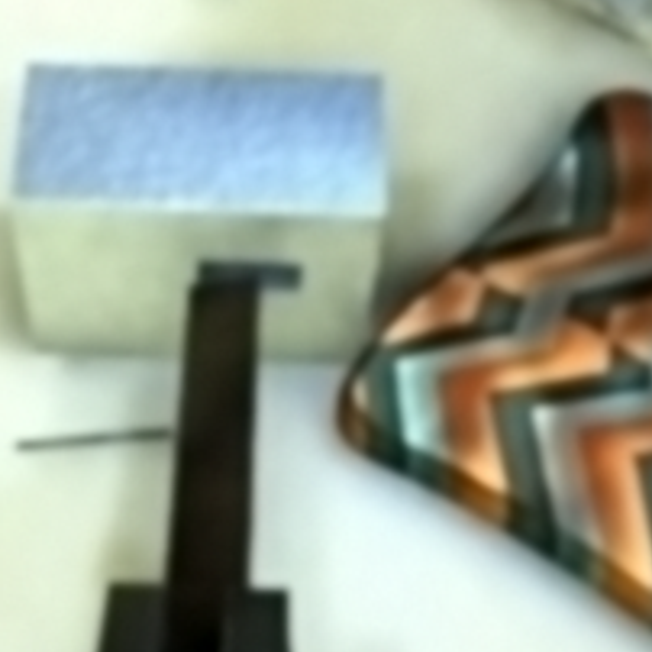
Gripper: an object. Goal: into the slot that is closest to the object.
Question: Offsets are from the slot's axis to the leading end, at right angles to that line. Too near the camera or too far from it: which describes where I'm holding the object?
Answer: Too near the camera.

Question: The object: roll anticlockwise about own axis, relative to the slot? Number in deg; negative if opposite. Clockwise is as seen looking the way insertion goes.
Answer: 11

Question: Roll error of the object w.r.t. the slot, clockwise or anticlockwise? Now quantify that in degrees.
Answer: anticlockwise, 11°

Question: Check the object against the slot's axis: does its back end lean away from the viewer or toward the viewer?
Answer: toward

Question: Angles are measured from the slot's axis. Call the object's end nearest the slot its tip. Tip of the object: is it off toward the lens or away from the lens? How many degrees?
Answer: Away from the lens, 11°

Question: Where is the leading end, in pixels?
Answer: [224, 283]

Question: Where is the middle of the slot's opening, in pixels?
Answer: [249, 276]

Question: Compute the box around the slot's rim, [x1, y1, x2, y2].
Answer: [195, 259, 303, 292]

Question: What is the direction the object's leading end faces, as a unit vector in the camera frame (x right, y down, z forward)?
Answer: [0.04, -0.75, 0.66]

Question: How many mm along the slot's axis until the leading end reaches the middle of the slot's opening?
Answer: 4.9 mm
